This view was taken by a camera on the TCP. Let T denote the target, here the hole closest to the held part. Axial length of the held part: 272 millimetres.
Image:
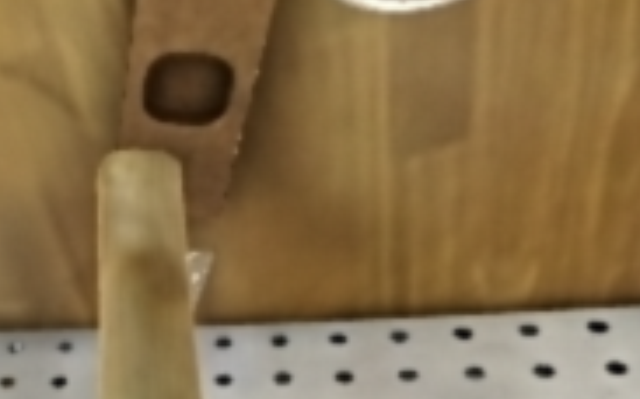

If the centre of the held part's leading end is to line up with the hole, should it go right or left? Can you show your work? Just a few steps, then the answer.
Leading end at (138, 175), hole at (187, 90)
Gap along the axis ≈ 32.2 mm
Pushed straight in, it lands at (143, 130)
Its miss has a component of 39.7 px left
Scale that way ≈ 2.88 px/mm
Offset = 39.7 / 2.88 = 13.8 mm
Answer: right
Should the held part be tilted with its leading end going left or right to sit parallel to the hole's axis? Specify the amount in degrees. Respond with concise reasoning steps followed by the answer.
Leading end at (138, 175)
50 mm back along its center line: (142, 282)
If it were straight, that would be at (127, 259)
The difference has a component of 16.8 px right
At about 3.38 px/mm, that's 16.8 / 3.38 = 5.0 mm
Its back end leans asin(5.0 / 50) = 6° that way, so its leading end points left
Answer: right, 6°
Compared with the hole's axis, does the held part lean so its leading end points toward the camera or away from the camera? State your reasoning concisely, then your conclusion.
If it were straight, the held part would be seen about 26° from end-on
It's seen about 36° from end-on
Its back end leans 36 - 26 = 10° away from the camera, so its leading end points toward the camera
Answer: toward
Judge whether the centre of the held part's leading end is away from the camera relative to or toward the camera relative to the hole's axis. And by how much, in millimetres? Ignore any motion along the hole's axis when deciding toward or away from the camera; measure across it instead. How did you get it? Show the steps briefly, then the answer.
Leading end at (138, 175), hole at (187, 90)
Gap along the axis ≈ 32.2 mm
Pushed straight in, it lands at (143, 130)
Its miss has a component of 40.6 px away from the camera
Scale that way ≈ 3.07 px/mm
Offset = 40.6 / 3.07 = 13.2 mm
Answer: away, 13.2 mm
